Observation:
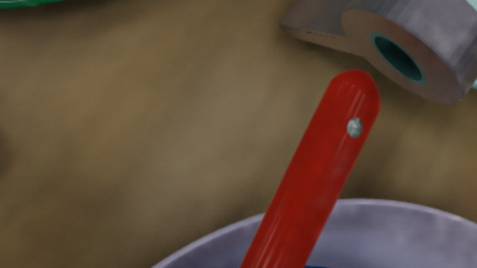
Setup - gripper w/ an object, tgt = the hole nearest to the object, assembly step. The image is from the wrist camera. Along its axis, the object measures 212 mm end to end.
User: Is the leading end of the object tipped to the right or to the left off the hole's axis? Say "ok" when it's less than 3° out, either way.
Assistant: left
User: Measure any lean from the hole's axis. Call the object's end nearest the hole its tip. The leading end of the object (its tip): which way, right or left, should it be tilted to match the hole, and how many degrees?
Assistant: Right, 10°
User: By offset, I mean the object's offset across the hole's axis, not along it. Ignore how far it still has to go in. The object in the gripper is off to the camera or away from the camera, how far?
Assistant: Away from the camera, 1.9 mm.
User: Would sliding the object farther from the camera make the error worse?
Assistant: Yes
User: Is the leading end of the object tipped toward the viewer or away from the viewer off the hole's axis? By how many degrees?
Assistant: 7° away
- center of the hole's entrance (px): (398, 59)
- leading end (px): (367, 72)
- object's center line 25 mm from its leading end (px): (326, 152)
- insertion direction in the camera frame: [0.61, -0.78, 0.16]
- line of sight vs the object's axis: 68°
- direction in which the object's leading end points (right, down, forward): [0.45, -0.85, 0.28]
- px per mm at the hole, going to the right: 3.6
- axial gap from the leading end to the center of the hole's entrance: 7.9 mm
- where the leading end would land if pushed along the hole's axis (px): (383, 51)
